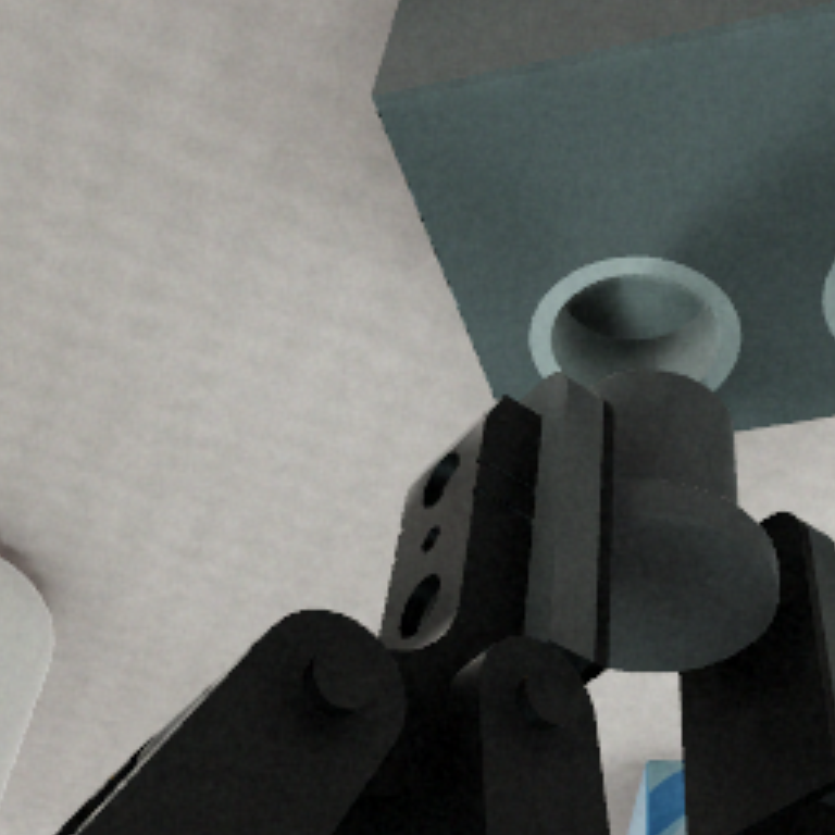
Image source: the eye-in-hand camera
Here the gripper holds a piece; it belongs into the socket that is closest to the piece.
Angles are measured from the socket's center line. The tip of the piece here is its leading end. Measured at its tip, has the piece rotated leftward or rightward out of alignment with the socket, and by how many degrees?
Rightward, 3°
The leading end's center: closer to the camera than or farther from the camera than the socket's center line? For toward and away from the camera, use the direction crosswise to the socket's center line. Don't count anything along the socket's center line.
closer
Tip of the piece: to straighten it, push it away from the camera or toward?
Away
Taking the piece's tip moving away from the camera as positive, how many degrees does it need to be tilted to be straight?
2°
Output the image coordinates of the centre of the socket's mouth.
(635, 342)
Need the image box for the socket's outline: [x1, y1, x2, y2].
[550, 274, 719, 403]
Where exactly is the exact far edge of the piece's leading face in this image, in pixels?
(651, 478)
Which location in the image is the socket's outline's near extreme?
(633, 274)
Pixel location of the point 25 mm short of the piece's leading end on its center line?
(643, 584)
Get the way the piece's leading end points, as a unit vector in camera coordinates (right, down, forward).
[0.03, -0.71, 0.70]
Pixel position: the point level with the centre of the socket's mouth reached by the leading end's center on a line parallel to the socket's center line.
(648, 332)
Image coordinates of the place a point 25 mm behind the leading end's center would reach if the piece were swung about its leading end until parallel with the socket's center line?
(654, 579)
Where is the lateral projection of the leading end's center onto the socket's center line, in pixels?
(636, 433)
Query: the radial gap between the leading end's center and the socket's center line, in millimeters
2.4 mm
